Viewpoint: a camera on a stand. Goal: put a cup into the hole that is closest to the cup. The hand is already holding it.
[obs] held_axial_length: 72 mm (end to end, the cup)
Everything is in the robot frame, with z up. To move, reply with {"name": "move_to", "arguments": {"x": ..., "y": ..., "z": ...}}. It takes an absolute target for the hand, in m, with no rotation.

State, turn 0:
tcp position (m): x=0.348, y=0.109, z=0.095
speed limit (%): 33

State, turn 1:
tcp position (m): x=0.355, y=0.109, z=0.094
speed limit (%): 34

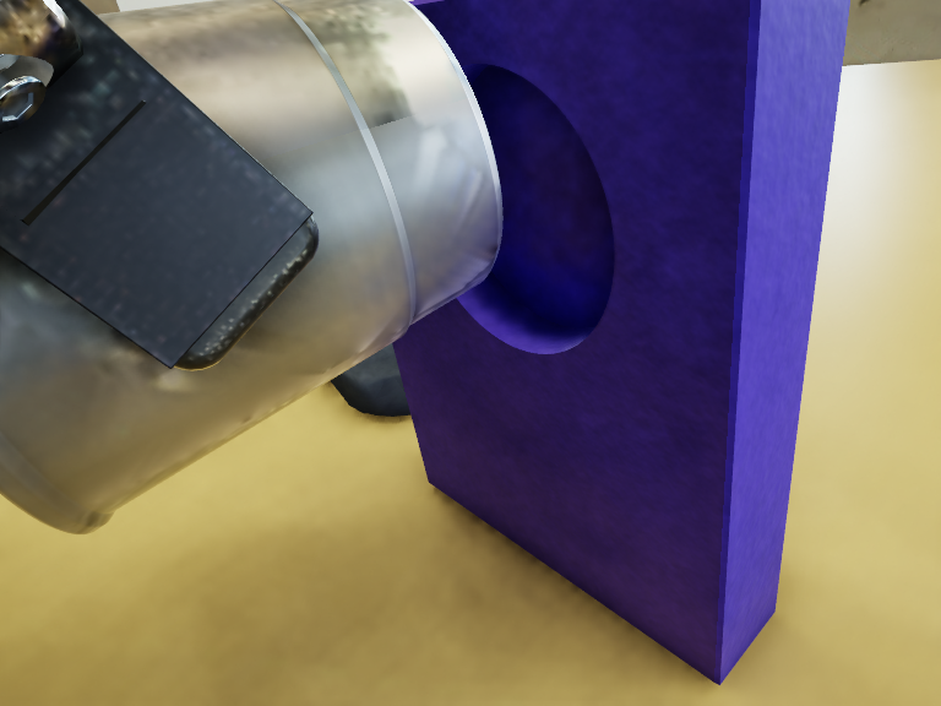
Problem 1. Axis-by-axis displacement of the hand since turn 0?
x=0.007, y=0.000, z=-0.001
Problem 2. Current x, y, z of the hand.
x=0.355, y=0.109, z=0.094
